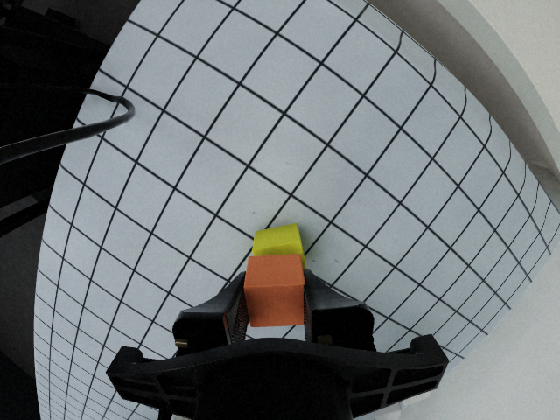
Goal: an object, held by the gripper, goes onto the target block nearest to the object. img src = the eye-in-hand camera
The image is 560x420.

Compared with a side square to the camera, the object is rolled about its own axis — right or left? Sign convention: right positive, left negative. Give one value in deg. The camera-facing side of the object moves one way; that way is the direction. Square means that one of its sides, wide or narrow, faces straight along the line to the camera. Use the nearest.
-4

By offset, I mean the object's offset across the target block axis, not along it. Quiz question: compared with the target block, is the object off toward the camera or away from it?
Away from it

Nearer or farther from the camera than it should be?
farther

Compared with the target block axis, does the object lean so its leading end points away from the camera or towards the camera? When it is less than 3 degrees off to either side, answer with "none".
towards

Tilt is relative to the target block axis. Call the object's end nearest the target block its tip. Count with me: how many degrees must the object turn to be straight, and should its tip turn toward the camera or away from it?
5 degrees, away from the camera.

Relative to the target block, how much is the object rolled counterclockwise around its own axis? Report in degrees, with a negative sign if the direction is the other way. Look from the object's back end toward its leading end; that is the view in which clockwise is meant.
-9

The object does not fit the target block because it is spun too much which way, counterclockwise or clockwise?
clockwise

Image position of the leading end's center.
(275, 275)

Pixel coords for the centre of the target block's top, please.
(281, 267)

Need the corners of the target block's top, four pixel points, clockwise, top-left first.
(251, 250), (301, 240), (309, 282), (263, 291)

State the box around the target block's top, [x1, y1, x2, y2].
[251, 240, 309, 291]

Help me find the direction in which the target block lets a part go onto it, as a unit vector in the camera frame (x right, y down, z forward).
[-0.02, -0.31, 0.95]

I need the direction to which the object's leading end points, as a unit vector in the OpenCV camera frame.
[-0.01, -0.39, 0.92]

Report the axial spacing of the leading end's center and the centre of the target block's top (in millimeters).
4.5 mm

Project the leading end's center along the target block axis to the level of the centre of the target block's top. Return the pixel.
(275, 271)

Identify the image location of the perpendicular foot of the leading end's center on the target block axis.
(281, 270)

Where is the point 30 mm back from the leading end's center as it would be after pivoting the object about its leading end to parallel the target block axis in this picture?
(276, 301)
